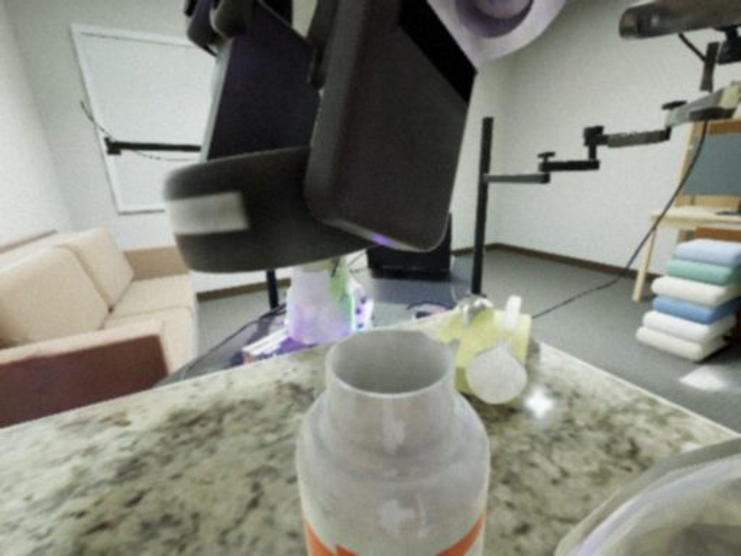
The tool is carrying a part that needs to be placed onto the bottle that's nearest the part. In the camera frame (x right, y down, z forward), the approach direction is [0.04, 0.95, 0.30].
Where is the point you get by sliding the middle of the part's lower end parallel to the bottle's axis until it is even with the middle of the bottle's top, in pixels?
(315, 382)

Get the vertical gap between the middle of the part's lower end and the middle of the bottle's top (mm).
31.3 mm

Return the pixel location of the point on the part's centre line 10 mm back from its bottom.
(290, 186)

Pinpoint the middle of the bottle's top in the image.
(389, 356)

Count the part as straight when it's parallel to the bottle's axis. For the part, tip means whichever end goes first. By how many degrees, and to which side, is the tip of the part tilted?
5.8° to the right

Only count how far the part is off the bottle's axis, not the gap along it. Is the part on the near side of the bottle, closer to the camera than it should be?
Yes

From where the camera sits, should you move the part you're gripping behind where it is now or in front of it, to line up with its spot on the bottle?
Behind

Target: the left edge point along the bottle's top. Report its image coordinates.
(324, 360)

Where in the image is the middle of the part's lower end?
(301, 240)

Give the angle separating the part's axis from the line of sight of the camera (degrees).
80.4°
